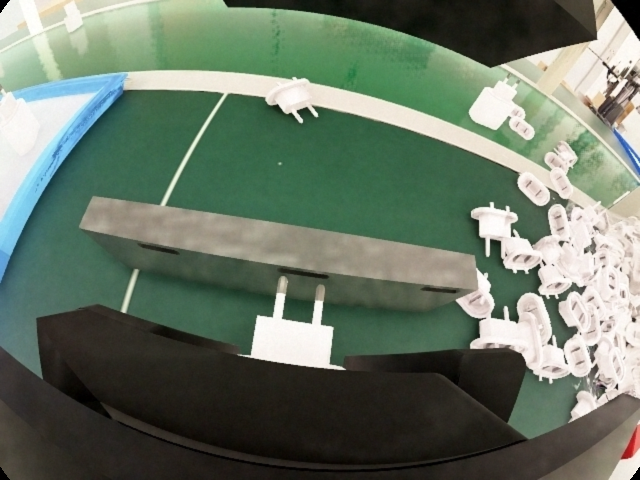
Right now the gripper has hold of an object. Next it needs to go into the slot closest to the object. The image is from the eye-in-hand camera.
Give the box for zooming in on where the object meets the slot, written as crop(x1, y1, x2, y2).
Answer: crop(210, 240, 360, 390)
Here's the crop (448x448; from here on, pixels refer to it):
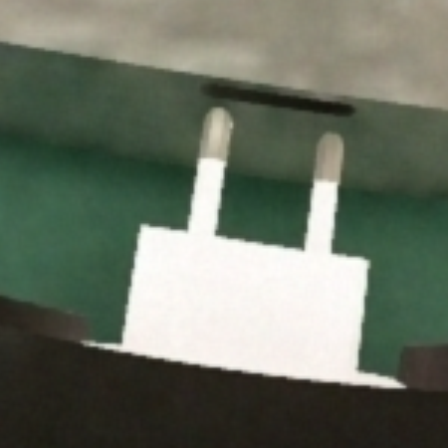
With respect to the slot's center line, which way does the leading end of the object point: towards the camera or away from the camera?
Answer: Towards
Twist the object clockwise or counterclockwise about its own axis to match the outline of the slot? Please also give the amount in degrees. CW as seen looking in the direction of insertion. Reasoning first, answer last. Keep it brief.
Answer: Across its leading end, its midline runs from [209, 106] to [341, 136]
Matched to the slot, that would run from [205, 110] to [349, 133]
So it's rolled about 19° clockwise
Answer: Counterclockwise, 19°
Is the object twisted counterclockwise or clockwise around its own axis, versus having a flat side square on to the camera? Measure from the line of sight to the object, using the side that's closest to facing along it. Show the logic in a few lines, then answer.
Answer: Across its leading end, its midline runs from [209, 106] to [341, 136]
Square to the camera, that would run from [205, 111] to [350, 132]
So it's rolled about 23° clockwise
Answer: Clockwise
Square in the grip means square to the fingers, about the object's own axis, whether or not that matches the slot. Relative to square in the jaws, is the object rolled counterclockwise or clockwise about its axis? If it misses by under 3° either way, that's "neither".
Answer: Clockwise
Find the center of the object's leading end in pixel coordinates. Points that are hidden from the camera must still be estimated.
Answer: [277, 122]
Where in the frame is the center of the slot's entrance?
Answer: [277, 100]
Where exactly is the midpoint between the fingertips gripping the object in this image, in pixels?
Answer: [239, 378]
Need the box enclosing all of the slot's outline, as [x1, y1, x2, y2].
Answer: [197, 84, 357, 115]
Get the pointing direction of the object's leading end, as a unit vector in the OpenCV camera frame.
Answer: [0.12, -0.93, 0.34]
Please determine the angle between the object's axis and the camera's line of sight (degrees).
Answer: 79°
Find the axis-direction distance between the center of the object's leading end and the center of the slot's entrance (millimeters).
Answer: 3.3 mm
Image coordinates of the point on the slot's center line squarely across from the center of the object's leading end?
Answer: [275, 122]
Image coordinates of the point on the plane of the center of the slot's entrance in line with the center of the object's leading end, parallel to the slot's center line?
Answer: [280, 100]
